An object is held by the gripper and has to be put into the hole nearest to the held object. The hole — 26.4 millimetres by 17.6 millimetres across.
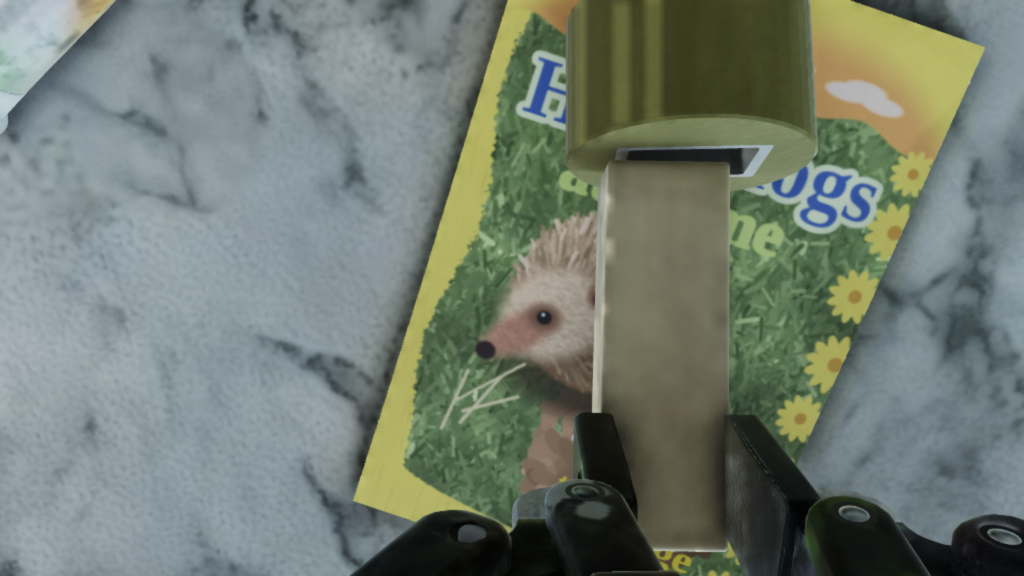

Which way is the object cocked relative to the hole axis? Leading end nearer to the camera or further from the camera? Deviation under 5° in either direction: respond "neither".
neither
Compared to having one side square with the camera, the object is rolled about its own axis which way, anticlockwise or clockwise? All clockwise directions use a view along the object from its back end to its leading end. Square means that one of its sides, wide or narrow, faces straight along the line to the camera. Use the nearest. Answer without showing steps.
clockwise
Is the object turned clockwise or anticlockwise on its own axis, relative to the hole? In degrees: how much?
clockwise, 6°
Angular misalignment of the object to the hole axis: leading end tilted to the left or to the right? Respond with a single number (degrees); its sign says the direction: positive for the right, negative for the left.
0
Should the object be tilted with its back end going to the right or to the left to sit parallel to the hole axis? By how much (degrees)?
0°
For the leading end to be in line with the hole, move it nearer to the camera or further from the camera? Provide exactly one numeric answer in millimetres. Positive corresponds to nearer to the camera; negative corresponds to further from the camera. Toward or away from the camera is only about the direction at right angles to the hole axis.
-2.1
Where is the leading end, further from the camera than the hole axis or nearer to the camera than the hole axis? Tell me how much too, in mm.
nearer, 2.1 mm
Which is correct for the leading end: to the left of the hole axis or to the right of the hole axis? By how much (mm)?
left, 5.6 mm
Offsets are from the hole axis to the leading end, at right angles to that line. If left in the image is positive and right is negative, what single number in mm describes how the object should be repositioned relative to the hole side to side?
-5.6 mm
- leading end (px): (661, 171)
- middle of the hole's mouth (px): (688, 162)
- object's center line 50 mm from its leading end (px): (664, 411)
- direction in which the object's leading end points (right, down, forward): [0.02, -0.99, 0.17]
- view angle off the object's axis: 73°
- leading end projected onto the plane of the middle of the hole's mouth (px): (661, 160)
